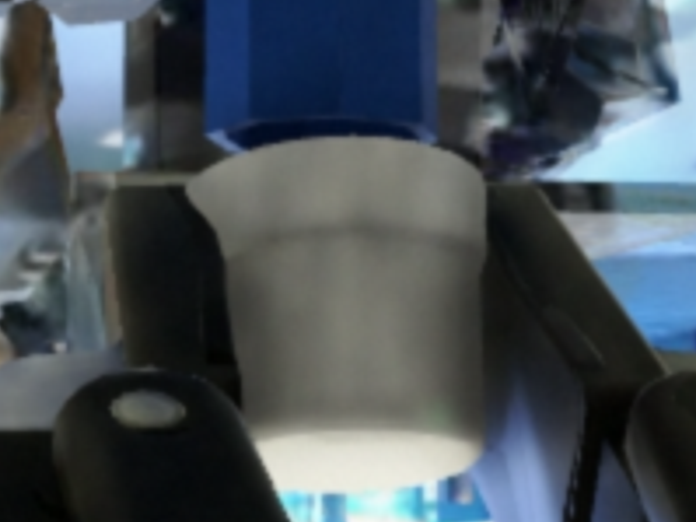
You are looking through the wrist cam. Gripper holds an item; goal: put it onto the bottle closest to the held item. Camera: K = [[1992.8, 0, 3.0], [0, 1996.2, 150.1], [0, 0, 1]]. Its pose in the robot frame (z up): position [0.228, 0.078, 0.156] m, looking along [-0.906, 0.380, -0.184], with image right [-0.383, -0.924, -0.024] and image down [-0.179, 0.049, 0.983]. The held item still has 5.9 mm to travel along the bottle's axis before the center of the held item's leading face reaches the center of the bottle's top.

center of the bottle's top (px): (321, 138)
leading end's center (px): (330, 196)
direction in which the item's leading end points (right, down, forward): [0.01, -0.91, 0.40]
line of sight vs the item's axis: 68°
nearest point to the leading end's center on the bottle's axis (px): (322, 205)
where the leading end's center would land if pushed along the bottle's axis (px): (330, 127)

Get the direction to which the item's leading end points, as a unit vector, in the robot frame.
[-0.21, 0.10, -0.97]

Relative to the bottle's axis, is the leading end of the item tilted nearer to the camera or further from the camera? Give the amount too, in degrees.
further, 13°

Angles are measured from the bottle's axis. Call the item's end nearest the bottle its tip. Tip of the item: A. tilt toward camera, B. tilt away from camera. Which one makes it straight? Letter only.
A

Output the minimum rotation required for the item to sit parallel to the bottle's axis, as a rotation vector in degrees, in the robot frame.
[-6, -12, 0]

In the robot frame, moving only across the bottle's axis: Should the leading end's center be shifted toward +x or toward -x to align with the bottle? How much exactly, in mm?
-x, 4.4 mm

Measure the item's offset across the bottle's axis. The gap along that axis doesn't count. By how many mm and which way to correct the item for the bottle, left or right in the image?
0.7 mm left

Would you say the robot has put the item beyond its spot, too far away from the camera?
No

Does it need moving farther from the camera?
Yes.
